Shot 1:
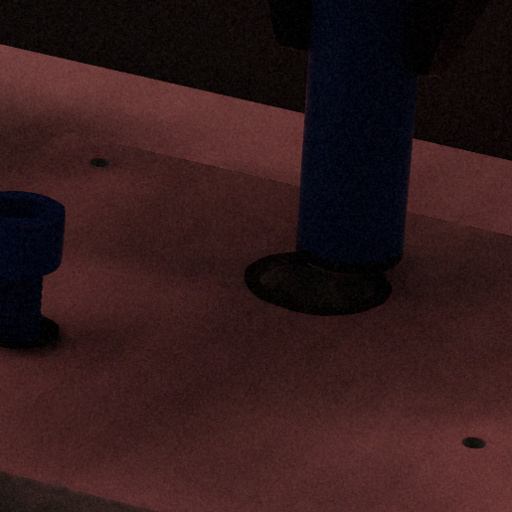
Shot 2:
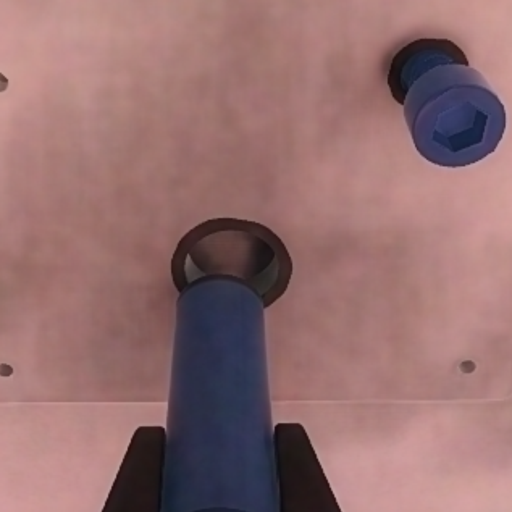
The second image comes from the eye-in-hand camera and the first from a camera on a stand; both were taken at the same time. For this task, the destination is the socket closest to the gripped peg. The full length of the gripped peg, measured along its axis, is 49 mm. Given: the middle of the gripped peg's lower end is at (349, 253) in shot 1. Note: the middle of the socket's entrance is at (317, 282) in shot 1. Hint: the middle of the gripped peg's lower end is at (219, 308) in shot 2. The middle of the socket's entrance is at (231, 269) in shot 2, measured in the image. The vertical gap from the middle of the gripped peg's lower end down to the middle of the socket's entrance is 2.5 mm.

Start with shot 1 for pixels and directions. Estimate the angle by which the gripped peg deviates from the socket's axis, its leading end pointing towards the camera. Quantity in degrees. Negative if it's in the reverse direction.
-1
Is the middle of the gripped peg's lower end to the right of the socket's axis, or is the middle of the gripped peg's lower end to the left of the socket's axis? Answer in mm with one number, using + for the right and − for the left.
4
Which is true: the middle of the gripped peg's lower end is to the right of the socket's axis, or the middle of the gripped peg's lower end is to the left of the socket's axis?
Right
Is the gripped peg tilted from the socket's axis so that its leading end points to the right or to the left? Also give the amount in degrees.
Right, 1°
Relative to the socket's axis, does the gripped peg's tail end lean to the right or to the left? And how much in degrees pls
Left, 1°
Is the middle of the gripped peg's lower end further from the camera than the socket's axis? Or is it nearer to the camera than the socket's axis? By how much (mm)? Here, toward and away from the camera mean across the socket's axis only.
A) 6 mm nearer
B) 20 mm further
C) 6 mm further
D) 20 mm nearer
C
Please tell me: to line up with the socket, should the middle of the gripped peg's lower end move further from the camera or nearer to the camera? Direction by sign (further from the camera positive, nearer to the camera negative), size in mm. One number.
-6
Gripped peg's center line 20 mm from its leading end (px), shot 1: (358, 130)
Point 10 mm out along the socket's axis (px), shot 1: (323, 220)
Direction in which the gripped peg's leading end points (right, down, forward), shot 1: [-0.08, 0.87, 0.49]
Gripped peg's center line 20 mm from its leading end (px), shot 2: (219, 386)
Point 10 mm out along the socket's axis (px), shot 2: (231, 305)
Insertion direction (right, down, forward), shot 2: [0.01, -0.46, 0.89]
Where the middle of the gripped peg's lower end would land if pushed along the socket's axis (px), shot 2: (220, 299)
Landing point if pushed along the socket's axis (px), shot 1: (347, 269)
